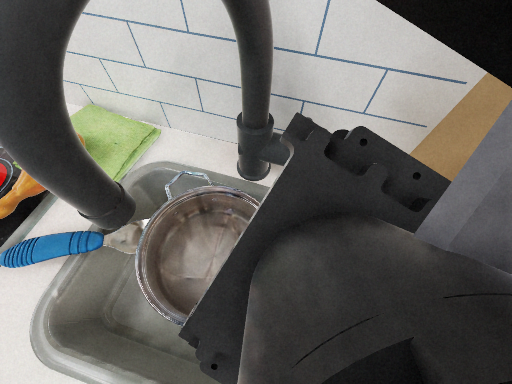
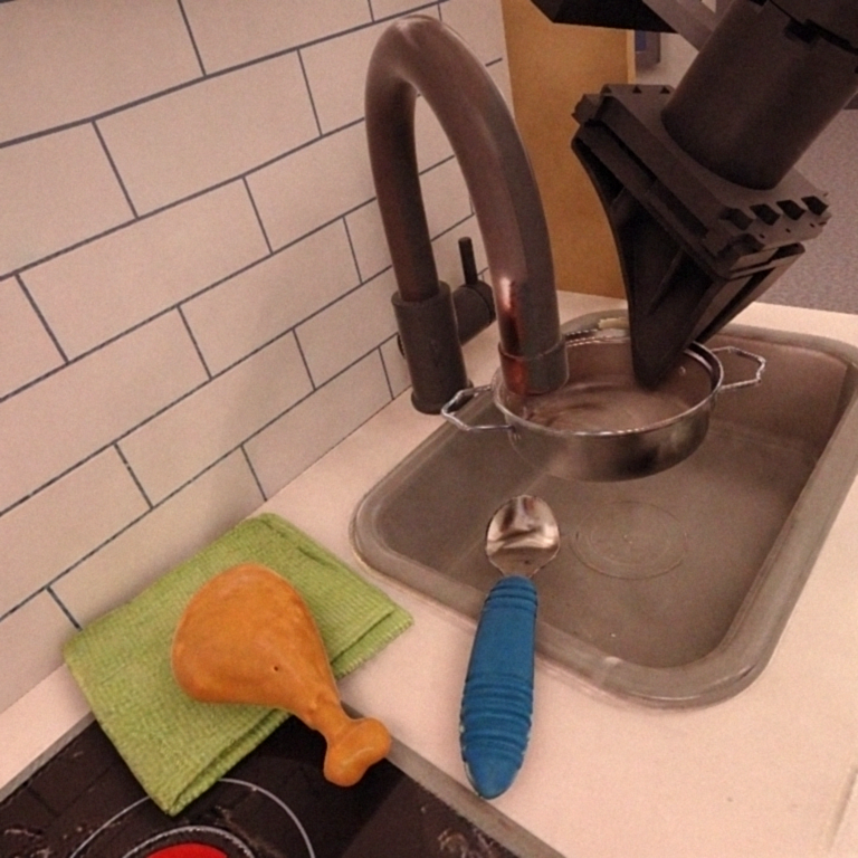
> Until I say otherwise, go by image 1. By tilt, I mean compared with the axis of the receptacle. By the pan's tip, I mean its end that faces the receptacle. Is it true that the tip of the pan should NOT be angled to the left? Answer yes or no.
yes
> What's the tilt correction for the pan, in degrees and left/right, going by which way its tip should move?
4° right
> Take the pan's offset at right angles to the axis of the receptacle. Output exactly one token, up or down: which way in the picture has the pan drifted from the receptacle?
up
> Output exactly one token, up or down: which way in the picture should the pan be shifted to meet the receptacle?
down
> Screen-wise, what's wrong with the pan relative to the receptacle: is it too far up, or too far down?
It's too far up on the screen.
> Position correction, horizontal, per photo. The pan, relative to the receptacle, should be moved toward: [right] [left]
Right
